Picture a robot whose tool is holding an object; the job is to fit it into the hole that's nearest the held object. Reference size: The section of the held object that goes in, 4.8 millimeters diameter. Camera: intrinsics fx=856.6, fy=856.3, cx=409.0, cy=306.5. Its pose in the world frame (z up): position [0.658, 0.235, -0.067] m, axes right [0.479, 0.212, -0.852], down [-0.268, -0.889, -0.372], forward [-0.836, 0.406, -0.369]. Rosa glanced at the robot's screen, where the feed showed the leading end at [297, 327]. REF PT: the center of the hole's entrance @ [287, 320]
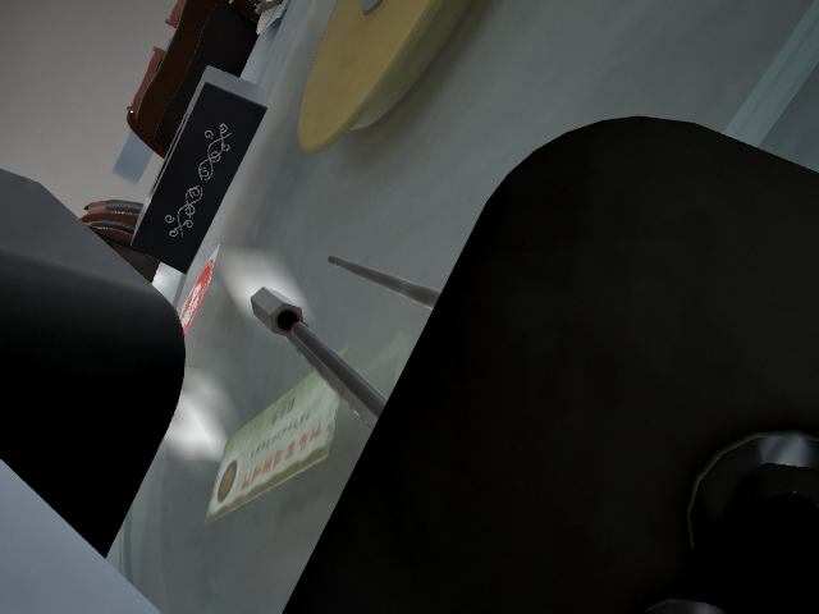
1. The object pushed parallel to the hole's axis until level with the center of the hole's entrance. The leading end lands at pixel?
[287, 319]
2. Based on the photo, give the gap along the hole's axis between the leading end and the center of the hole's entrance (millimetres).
14.8 mm
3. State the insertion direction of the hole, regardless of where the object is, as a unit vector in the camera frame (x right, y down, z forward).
[-0.34, -0.15, 0.93]
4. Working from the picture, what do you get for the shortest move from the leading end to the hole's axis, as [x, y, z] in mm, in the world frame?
[-0.1, -0.2, -0.2]
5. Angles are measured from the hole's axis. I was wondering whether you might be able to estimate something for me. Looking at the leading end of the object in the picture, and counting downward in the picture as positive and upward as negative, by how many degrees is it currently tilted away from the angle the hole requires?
-10°
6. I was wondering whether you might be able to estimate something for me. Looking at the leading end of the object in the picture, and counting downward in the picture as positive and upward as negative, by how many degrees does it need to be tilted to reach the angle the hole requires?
+10°
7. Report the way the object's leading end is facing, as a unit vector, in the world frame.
[-0.83, 0.52, 0.19]
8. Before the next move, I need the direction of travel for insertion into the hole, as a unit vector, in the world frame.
[-0.90, 0.44, 0.00]
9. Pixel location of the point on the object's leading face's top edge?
[297, 320]
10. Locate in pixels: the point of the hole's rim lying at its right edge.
[297, 319]
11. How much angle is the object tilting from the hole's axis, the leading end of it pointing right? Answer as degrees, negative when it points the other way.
-8
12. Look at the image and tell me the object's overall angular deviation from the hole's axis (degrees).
12 deg
